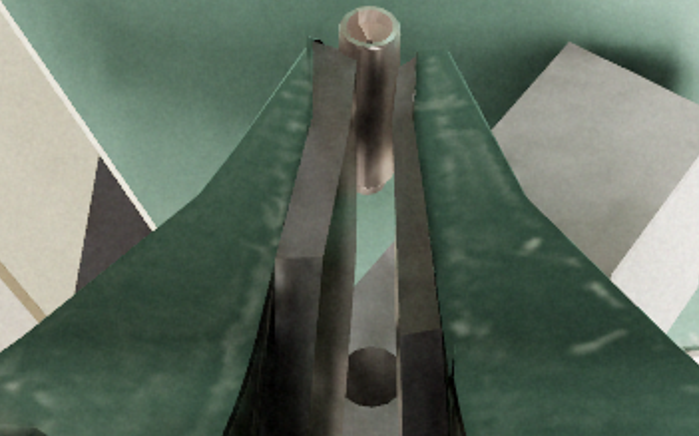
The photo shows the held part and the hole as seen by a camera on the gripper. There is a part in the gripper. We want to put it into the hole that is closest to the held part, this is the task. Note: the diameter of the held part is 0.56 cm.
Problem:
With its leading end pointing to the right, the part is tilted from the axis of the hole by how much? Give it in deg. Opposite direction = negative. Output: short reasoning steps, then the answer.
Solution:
Leading end at x=366, y=181
20 mm back along its center line: x=369, y=34
If it were straight, that would be at x=364, y=34
The difference has a component of 5.1 px to the right
At about 11.24 px/mm, that's 5.1 / 11.24 = 0.5 mm
Its rear end leans asin(0.5 / 20) = 1° that way, so its leading end points to the left
Answer: -1
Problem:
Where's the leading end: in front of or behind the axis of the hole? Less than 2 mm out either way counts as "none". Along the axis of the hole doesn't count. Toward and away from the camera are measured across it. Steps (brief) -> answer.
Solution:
Leading end at x=366, y=181, hole at x=371, y=376
Gap along the axis ≈ 18.7 mm
Pushed straight in, it lands at x=368, y=299
Its miss has a component of 77.2 px away from the viewer
Scale that way ≈ 8.54 px/mm
Offset = 77.2 / 8.54 = 9.0 mm
Answer: behind
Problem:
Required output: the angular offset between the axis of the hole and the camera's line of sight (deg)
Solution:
33 degrees
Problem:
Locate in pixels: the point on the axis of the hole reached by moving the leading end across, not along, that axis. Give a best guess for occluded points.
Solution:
x=369, y=258
